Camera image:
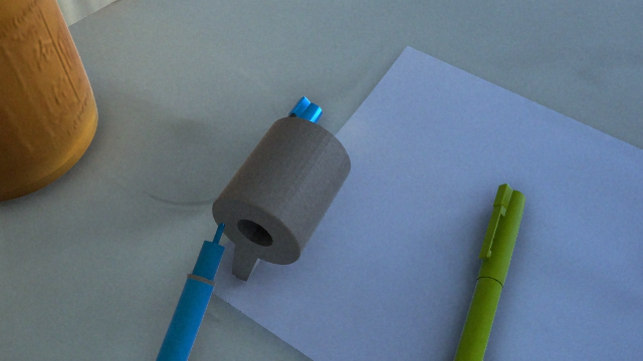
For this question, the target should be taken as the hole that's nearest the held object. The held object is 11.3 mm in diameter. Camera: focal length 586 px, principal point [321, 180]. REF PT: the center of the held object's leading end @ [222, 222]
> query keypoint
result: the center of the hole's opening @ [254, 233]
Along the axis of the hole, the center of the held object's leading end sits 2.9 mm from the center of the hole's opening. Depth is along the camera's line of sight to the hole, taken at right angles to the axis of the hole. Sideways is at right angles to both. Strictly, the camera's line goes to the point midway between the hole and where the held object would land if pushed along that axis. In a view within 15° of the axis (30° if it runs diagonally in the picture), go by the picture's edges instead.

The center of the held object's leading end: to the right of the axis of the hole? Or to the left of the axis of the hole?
Left
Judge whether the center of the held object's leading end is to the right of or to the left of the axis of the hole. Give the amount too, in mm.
Left, 12.8 mm
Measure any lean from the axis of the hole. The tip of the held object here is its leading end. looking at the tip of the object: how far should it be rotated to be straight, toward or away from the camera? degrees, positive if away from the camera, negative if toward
+15°
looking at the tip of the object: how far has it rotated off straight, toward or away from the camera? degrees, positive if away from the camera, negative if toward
-15°
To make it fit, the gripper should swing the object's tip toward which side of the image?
Right
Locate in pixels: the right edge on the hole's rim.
[272, 244]
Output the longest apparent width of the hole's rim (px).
42 px
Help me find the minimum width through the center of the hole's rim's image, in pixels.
18 px
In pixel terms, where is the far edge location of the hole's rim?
[249, 240]
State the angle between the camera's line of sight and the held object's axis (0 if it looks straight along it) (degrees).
80°
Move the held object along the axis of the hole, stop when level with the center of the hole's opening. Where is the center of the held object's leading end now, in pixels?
[226, 217]
